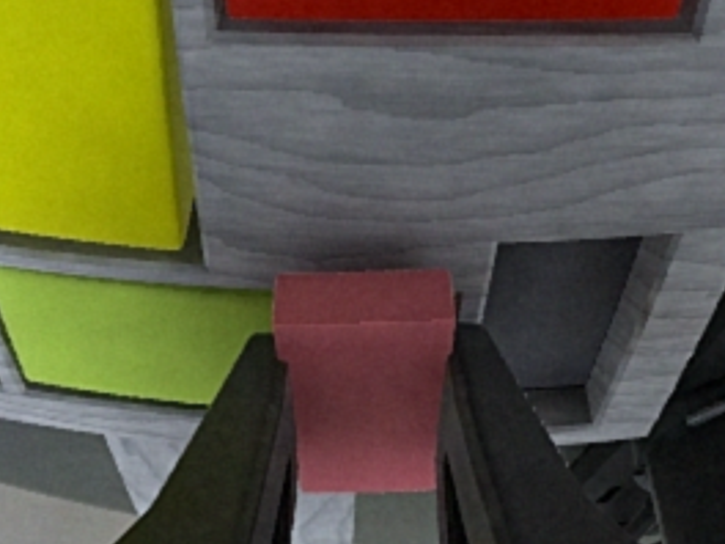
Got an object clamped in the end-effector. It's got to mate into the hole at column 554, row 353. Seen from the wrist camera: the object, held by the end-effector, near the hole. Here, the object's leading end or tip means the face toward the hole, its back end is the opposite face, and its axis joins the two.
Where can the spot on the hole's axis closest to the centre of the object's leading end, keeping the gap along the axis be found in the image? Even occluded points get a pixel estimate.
(558, 372)
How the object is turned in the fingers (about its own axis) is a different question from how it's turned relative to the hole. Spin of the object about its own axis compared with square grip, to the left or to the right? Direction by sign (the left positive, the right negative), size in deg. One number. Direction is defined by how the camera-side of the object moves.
1
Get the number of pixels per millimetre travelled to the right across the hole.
7.5
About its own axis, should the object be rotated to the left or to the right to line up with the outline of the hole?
right
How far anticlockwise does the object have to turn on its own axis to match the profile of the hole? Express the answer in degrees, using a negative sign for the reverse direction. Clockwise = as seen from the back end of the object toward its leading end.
-3
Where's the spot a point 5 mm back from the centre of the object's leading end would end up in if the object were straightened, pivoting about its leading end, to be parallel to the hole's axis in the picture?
(365, 406)
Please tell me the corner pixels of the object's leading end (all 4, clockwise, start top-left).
(274, 269), (450, 264), (434, 447), (302, 450)
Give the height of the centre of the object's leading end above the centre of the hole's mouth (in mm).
3.2 mm
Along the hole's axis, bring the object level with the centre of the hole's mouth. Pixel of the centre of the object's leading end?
(366, 353)
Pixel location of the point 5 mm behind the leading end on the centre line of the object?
(366, 406)
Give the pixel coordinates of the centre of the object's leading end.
(365, 373)
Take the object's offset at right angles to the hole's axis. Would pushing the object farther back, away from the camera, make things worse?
No
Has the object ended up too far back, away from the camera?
No
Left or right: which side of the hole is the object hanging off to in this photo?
left
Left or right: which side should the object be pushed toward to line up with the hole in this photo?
right
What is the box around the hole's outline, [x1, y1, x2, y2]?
[453, 234, 679, 437]
